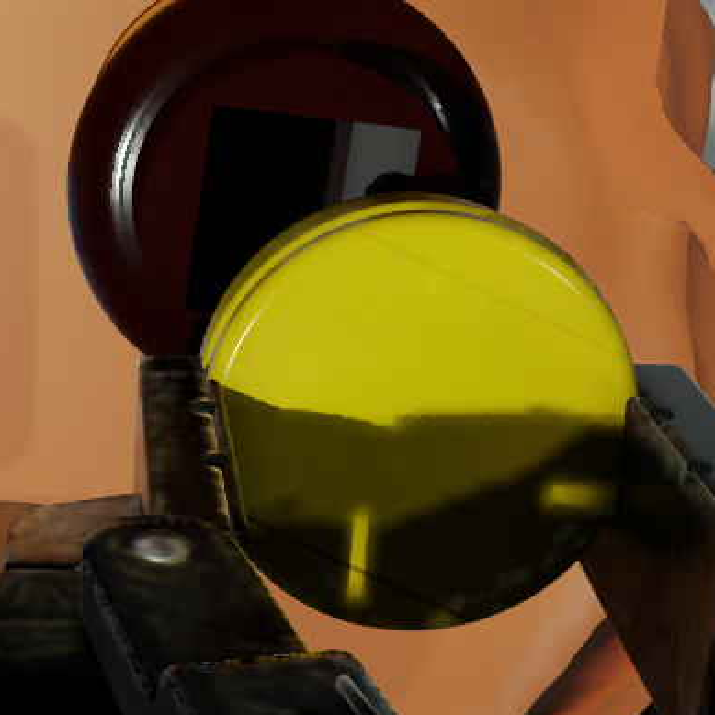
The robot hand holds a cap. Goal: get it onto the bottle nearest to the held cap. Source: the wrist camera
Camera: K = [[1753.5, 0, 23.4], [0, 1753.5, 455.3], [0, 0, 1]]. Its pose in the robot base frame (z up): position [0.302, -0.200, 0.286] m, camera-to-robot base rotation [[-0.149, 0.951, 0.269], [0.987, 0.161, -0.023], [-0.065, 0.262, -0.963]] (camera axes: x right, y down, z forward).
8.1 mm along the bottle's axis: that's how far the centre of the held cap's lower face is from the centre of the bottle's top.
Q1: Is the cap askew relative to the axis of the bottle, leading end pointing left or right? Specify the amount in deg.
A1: 0.0°
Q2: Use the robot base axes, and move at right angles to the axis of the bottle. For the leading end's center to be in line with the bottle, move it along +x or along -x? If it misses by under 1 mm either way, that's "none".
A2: -x
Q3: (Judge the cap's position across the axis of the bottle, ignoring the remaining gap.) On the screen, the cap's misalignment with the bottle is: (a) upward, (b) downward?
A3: (b) downward
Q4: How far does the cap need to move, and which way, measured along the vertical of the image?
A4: 15.8 mm toward the top
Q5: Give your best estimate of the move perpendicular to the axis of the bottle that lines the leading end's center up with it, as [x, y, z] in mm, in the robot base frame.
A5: [-14.2, -11.7, 0.0]
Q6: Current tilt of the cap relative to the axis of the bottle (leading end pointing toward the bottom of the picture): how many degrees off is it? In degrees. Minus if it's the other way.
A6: -1.1
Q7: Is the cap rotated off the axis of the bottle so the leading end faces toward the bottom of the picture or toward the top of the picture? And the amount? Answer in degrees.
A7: Up, 1.1°
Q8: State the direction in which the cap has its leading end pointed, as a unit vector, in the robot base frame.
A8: [-0.02, 0.00, -1.00]
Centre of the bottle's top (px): (301, 221)
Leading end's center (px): (397, 392)
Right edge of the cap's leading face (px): (602, 395)
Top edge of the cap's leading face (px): (409, 190)
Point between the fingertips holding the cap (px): (394, 451)
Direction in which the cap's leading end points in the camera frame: [0.06, -0.28, 0.96]
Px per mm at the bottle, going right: 9.9
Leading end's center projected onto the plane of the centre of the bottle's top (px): (386, 374)
